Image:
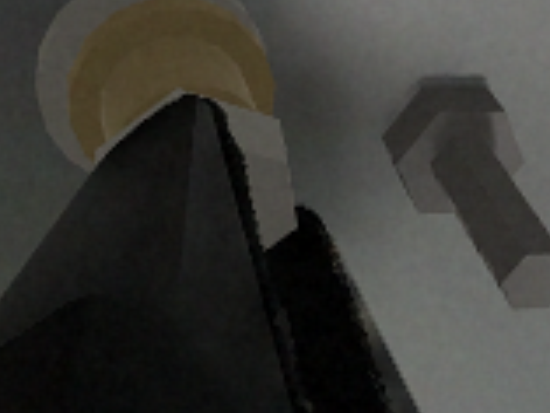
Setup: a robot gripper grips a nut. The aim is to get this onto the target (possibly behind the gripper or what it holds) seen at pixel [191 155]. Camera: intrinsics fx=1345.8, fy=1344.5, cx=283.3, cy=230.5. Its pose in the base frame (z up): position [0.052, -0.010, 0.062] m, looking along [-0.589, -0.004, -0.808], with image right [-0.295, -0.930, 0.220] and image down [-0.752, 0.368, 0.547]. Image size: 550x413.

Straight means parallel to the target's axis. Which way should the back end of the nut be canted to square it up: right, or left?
It should be canted right.
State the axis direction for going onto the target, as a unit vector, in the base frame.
[0.00, 0.00, -1.00]
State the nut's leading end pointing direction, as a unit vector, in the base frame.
[-0.03, -0.14, -0.99]
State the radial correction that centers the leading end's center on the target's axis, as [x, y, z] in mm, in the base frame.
[0.4, -0.1, 0.0]
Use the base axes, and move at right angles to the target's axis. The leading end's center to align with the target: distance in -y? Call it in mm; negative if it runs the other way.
0.1
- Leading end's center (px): (197, 179)
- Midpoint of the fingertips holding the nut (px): (219, 155)
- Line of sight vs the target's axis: 32°
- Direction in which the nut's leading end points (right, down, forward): [-0.08, -0.57, 0.82]
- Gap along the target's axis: 2.1 mm
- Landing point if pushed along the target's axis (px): (191, 161)
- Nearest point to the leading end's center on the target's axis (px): (196, 173)
